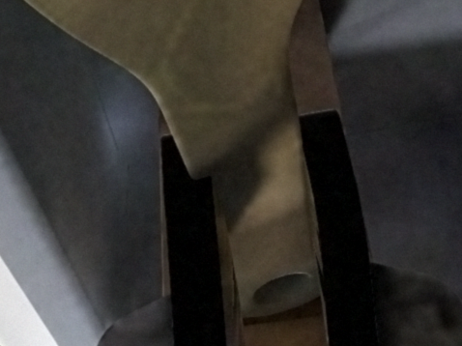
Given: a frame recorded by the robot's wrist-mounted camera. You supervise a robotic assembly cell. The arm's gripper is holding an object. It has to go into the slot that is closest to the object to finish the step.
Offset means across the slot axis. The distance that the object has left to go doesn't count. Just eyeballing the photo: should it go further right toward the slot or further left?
It should go further left.

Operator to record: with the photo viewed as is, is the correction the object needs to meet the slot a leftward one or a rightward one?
Leftward

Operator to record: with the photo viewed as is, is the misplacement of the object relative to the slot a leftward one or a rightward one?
Rightward

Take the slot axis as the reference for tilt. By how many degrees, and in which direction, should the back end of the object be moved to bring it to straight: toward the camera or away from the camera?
6°, away from the camera

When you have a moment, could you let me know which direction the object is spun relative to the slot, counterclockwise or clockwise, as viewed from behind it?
Counterclockwise

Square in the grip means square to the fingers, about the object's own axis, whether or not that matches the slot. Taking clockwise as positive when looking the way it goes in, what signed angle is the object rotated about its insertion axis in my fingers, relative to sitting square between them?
-10°

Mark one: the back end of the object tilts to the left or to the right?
left

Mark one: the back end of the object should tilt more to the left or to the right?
right
